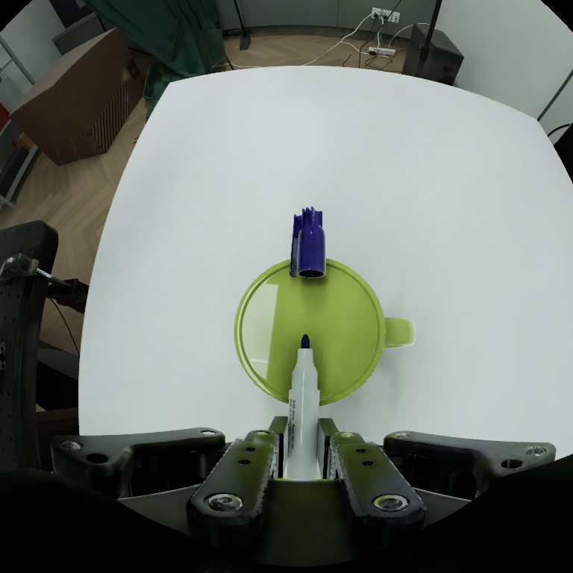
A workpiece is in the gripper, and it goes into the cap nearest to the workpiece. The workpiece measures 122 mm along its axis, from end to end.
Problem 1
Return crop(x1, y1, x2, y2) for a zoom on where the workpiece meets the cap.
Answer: crop(200, 230, 380, 410)
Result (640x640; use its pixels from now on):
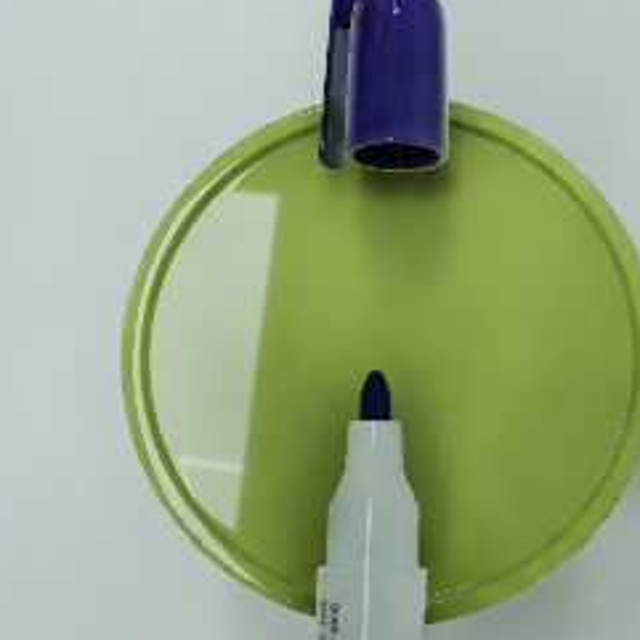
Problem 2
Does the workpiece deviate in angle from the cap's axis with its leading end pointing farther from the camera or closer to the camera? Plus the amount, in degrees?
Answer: 0.9 degrees farther
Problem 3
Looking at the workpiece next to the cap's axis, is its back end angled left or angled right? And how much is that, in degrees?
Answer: 1.7 degrees right
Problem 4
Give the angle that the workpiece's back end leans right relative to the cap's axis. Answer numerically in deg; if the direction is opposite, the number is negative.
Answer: 1.7
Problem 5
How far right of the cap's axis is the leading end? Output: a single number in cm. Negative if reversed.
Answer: -0.18
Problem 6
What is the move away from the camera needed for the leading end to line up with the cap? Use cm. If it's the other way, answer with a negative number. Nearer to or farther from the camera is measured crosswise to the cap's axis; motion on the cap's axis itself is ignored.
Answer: 0.02
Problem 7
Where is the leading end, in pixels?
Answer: [376, 369]
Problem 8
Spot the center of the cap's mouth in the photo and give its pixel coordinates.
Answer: [396, 156]
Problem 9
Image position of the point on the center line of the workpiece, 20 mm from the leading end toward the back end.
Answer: [373, 509]
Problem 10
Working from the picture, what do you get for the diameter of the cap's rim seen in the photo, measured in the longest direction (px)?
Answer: 88
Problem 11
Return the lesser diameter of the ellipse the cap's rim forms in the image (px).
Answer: 27
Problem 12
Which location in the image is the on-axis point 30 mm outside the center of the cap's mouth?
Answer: [389, 358]
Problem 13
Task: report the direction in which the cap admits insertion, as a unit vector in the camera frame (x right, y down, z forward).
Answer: [0.05, -0.96, 0.26]
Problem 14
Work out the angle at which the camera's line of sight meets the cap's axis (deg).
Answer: 72.1
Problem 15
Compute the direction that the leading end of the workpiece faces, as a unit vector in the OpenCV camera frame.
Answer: [0.03, -0.96, 0.28]
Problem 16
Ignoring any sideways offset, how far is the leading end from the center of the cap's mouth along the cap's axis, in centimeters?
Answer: 3.16 cm
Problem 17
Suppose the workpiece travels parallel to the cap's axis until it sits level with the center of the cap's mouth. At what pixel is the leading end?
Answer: [384, 156]
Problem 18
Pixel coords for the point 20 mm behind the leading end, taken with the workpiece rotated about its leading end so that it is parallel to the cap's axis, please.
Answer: [369, 509]
